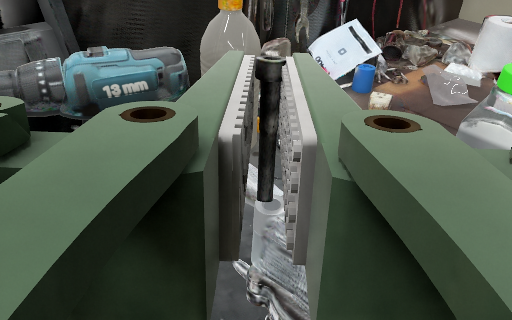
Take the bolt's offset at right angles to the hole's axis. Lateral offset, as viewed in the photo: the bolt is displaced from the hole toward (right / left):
Left
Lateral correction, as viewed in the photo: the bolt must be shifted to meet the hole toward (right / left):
Right
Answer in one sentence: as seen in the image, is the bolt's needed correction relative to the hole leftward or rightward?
Its needed correction is rightward.
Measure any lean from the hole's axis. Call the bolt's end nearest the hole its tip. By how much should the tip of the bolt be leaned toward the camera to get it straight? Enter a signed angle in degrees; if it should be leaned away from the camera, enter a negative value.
-3.7°
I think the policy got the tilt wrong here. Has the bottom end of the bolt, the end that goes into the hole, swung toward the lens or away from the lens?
toward
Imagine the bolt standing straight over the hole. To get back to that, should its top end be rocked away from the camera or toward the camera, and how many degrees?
Toward the camera, 3.7 degrees.
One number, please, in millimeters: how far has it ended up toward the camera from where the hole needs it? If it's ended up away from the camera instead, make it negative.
+2.9 mm
